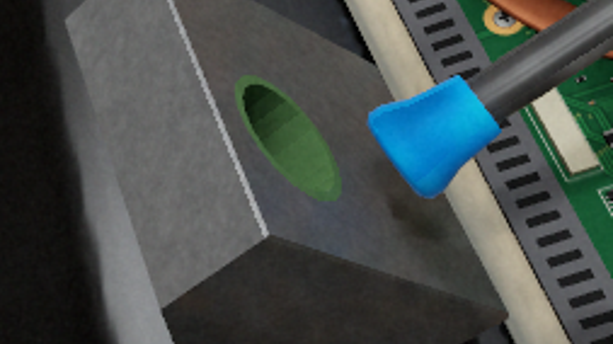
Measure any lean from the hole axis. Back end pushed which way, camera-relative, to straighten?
Toward the camera.

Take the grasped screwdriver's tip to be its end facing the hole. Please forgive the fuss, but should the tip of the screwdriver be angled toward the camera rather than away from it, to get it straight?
No

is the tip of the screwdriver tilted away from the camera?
no

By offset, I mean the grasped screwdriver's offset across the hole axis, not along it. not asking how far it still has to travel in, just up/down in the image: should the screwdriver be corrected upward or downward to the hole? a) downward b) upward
b

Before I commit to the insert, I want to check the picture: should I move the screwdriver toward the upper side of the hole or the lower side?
Move it toward the upper side in the picture.

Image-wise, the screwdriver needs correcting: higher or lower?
Higher

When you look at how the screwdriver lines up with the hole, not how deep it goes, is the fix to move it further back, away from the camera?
No
